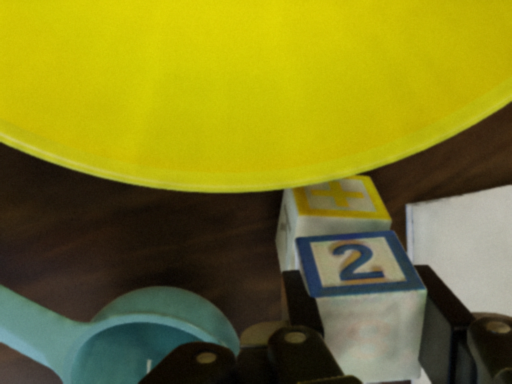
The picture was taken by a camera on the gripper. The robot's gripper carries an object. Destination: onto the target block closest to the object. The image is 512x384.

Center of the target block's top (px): (337, 256)
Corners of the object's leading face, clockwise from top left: (293, 236), (394, 227), (390, 310), (297, 318)
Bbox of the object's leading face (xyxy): [293, 227, 394, 318]
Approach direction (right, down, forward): [-0.08, -0.51, 0.85]
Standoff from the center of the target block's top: 6 mm
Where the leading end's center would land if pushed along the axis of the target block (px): (339, 261)
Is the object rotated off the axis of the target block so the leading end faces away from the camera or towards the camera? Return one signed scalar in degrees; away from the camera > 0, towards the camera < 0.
5.0
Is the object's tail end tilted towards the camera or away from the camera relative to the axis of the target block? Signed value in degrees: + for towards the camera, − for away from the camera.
5.0
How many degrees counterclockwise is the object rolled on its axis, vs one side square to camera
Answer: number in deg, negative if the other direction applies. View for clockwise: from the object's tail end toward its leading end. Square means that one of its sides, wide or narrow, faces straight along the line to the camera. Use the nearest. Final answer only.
-15.1
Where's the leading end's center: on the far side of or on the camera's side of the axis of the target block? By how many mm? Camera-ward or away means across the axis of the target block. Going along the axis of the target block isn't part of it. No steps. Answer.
Far side, 2 mm
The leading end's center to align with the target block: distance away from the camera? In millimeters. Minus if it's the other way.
-2
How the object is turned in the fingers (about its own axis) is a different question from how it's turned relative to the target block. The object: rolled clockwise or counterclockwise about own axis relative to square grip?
Counterclockwise
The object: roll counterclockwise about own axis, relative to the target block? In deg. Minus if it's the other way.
10.1
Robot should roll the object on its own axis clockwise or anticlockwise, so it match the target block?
clockwise
